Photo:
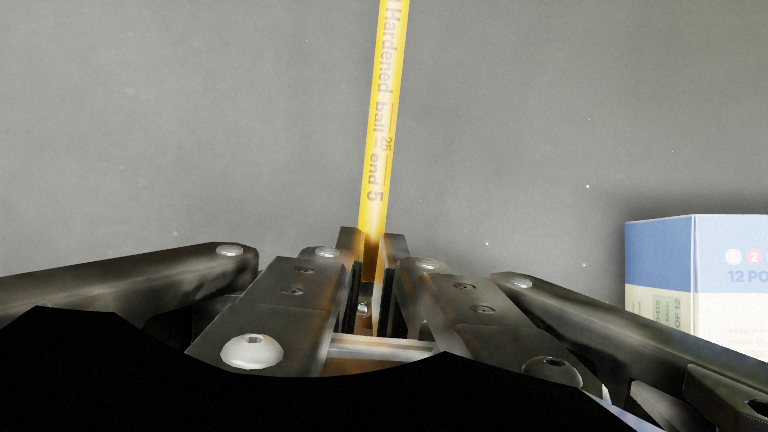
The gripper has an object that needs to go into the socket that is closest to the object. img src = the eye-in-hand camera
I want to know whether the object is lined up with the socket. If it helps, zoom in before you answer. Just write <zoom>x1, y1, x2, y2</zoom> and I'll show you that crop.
<zoom>300, 240, 430, 370</zoom>
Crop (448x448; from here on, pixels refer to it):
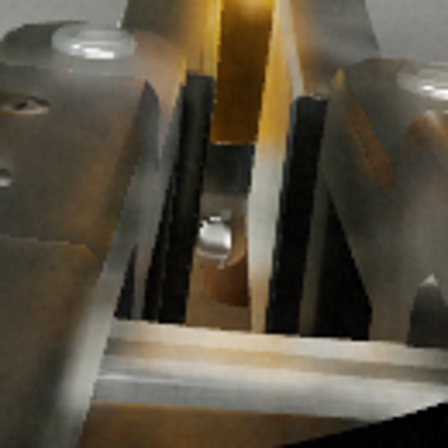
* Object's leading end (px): (214, 259)
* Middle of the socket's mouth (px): (254, 275)
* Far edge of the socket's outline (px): (251, 244)
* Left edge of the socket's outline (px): (198, 280)
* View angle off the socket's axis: 57°
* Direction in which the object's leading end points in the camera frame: [-0.10, 0.98, 0.16]
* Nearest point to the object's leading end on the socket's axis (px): (253, 259)
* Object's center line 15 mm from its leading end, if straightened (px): (199, 102)
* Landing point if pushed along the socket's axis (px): (215, 274)

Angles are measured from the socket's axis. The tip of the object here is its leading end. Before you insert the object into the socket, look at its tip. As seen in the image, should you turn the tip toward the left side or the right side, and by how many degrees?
The right side, 10 degrees

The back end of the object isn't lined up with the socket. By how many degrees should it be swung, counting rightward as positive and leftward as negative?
-10°

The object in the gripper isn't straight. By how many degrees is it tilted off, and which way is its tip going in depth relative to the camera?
12°, tip toward the camera

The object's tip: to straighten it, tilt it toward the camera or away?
Away, by 12°.

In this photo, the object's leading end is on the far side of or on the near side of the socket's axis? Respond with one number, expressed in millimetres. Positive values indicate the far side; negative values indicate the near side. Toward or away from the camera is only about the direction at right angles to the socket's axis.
1

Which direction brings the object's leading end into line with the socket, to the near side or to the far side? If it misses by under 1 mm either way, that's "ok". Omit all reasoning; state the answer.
ok
